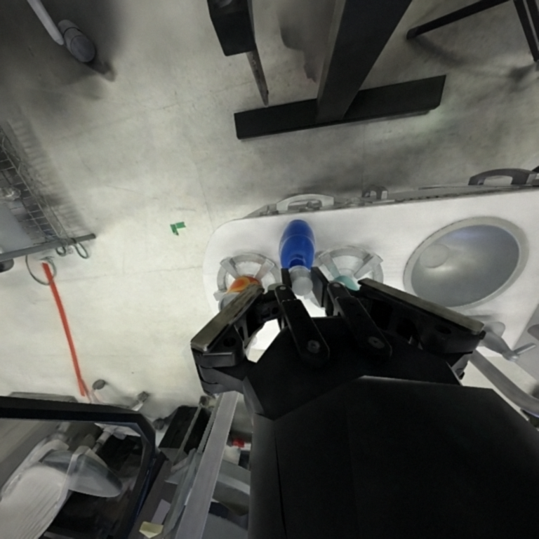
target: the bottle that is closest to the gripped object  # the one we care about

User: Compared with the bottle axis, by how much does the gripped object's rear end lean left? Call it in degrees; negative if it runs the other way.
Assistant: -9
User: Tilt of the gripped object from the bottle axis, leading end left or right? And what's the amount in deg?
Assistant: 9 degrees left
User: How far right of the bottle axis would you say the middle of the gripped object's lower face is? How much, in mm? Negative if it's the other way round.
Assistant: +1
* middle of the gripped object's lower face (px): (298, 276)
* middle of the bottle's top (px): (296, 265)
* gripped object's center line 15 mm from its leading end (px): (300, 282)
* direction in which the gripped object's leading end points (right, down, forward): [-0.01, -0.32, 0.95]
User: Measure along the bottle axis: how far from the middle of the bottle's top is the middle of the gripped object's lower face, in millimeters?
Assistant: Unclear at this size: roughly 19 to 41 mm. A closer look would help.
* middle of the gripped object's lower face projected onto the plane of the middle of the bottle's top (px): (297, 266)
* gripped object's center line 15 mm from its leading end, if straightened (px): (298, 284)
